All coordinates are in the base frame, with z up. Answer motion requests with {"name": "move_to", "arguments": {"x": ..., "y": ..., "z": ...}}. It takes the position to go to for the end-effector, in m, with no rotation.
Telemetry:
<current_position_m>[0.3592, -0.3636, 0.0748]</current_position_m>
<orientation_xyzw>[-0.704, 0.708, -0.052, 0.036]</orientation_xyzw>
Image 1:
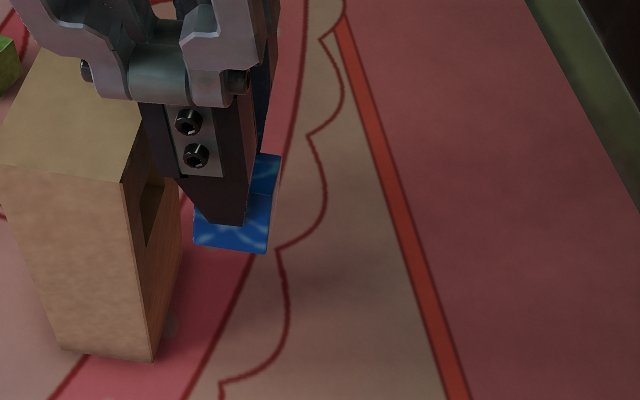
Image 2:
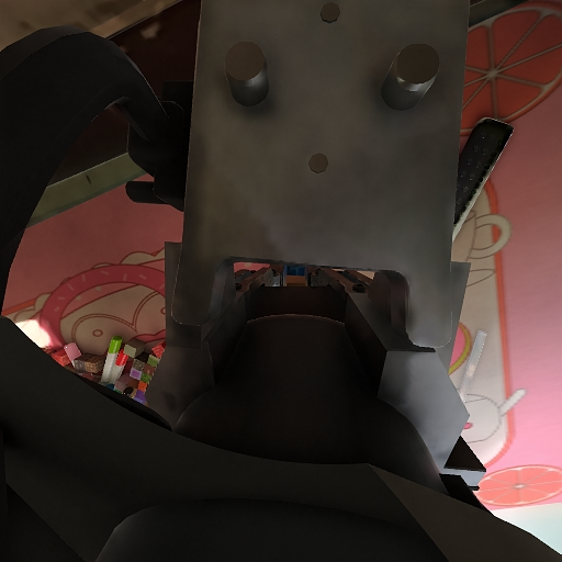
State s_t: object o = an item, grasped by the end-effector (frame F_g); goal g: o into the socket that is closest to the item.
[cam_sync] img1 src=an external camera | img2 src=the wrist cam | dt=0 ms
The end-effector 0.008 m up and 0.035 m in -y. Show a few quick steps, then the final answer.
Now at [0.3592, -0.3636, 0.0748]
Move by [0.0000, -0.0350, 0.0080]
x: 0.3592 + 0.0000 = 0.3592
y: -0.3636 - 0.0350 = -0.3986
z: 0.0748 + 0.0080 = 0.0828
Answer: {"name": "move_to", "arguments": {"x": 0.3592, "y": -0.3986, "z": 0.0828}}
